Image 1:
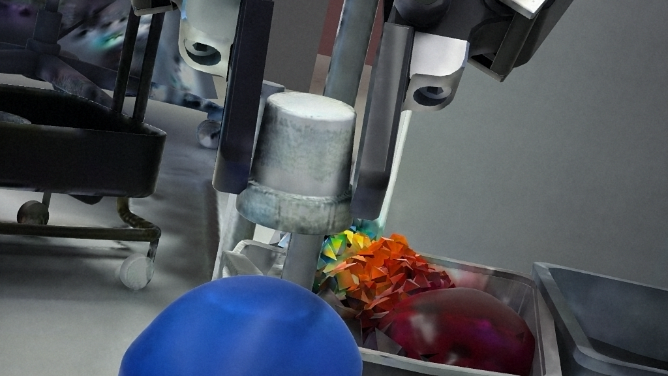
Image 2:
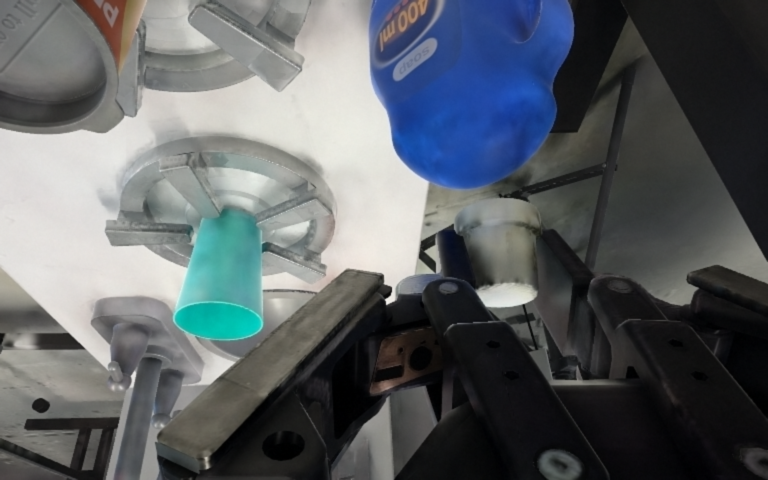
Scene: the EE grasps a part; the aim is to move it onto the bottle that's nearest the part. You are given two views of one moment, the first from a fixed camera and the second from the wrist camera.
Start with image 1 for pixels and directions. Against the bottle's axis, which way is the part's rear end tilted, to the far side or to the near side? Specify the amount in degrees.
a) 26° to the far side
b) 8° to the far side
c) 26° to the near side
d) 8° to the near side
d
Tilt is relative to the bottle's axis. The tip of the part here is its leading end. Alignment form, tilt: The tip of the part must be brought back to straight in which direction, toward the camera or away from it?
The tip must be brought back 8° toward the camera.
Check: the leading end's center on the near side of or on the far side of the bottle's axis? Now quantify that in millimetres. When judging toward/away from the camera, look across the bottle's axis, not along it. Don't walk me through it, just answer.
near side, 5 mm
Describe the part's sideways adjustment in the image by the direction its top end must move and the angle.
Right, 3°
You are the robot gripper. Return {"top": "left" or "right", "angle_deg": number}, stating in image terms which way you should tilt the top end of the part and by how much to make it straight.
{"top": "right", "angle_deg": 3}
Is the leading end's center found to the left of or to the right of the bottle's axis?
right
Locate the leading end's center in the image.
[293, 215]
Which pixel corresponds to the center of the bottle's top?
[274, 280]
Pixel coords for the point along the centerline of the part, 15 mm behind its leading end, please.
[304, 148]
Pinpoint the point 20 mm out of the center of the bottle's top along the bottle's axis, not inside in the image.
[294, 192]
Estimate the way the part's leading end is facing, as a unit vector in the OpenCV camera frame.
[-0.16, 0.94, 0.29]
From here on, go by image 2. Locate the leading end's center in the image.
[496, 219]
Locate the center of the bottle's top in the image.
[487, 169]
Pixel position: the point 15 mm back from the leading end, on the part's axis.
[500, 264]
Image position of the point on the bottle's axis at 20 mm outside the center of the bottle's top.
[498, 220]
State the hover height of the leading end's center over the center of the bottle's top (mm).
16 mm
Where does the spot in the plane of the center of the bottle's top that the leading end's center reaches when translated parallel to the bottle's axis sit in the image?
[487, 179]
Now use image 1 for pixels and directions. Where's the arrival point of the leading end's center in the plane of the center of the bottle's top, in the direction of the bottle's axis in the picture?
[277, 286]
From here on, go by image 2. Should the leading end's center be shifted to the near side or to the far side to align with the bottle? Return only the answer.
near side
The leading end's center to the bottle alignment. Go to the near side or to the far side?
near side
